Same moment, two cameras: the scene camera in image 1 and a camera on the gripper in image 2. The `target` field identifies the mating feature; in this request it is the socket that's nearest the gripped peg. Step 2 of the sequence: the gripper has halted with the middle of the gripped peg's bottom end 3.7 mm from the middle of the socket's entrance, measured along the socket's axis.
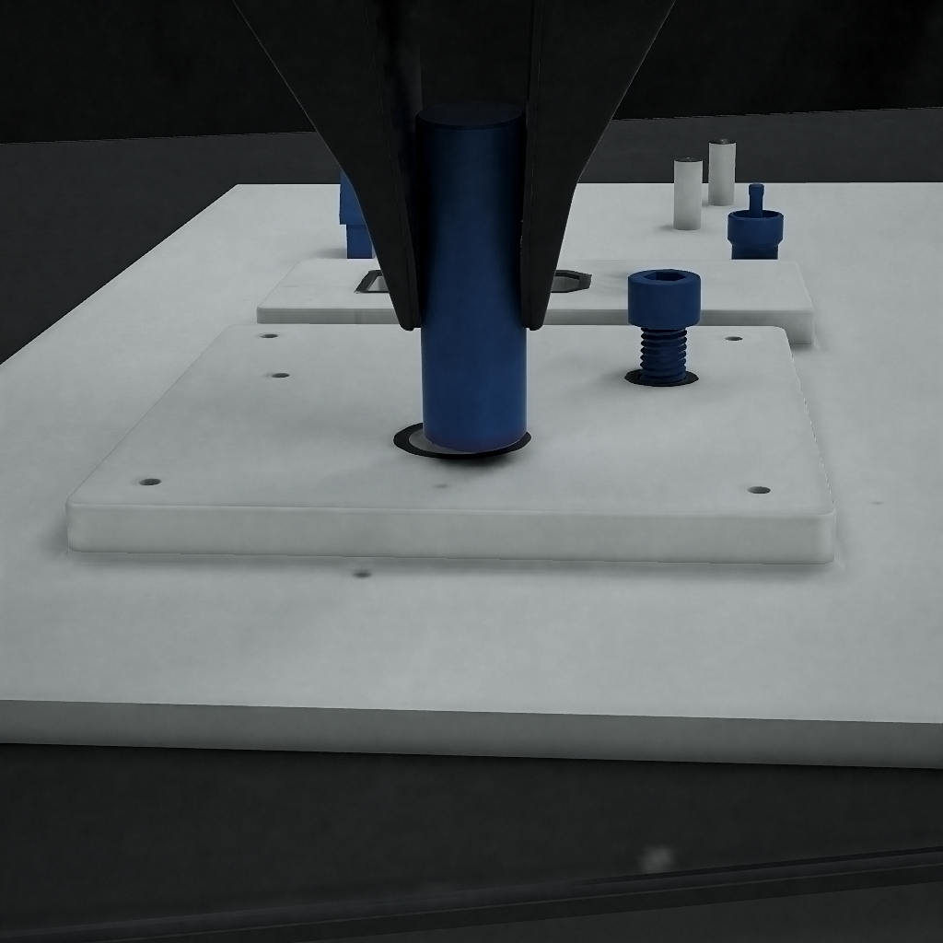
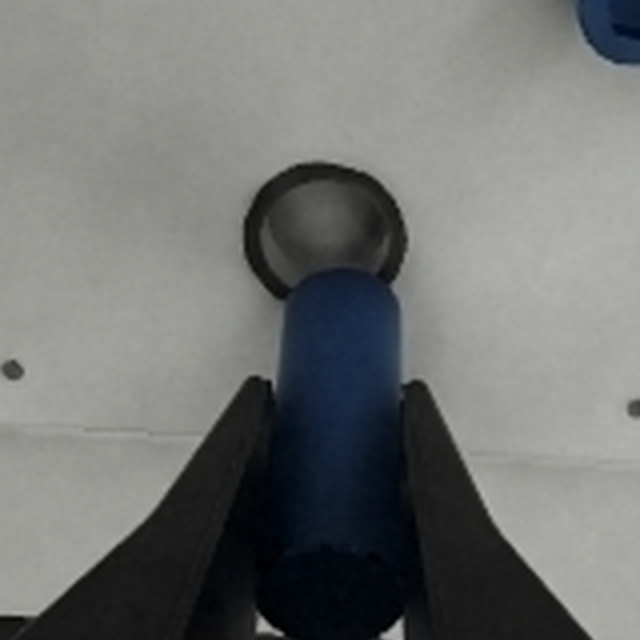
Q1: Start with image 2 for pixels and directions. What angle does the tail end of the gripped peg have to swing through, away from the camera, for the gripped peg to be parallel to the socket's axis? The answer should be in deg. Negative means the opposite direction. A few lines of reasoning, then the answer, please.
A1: Leading end at (342, 315)
30 mm back along its center line: (333, 466)
If it were straight, that would be at (332, 443)
The difference has a component of 24.1 px farther from the camera
At about 7.12 px/mm, that's 24.1 / 7.12 = 3.4 mm
Its tail end leans asin(3.4 / 30) = 7° that way, so its leading end points closer to the camera
Answer: -7
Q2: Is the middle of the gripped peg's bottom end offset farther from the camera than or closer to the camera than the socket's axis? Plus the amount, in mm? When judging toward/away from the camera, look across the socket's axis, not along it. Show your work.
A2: Image 2: leading end at (342, 315), socket at (324, 241)
Image 1: leading end at (475, 432), socket at (462, 438)
Let g be the gap along the axis, d the offset away from image 2's camera, and s the offset to the right in image 2
s ≈ 3.4 mm
In image 2 it looks 9.6 mm out along the axis: 0.43 g + 0.9 d - 0.02 s = 9.6
In image 1 it looks 0.8 mm out along the axis: 0.96 g - 0.29 d - 0.04 s = 0.8
Solving: g = 3.7 mm, d = 9.0 mm
Answer: 9.0 mm farther
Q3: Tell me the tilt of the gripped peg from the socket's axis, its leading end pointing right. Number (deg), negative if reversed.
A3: -1
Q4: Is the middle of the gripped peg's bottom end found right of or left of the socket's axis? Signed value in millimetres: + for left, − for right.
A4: -3.4
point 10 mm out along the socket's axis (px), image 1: (461, 377)
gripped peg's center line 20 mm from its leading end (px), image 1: (472, 310)
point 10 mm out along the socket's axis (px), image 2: (320, 275)
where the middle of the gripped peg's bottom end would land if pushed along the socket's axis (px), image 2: (343, 302)
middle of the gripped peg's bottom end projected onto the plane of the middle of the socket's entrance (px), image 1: (475, 455)
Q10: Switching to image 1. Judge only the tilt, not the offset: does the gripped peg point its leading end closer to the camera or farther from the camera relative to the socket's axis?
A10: farther
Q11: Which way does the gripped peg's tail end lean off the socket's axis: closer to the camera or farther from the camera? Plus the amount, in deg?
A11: 6 deg closer
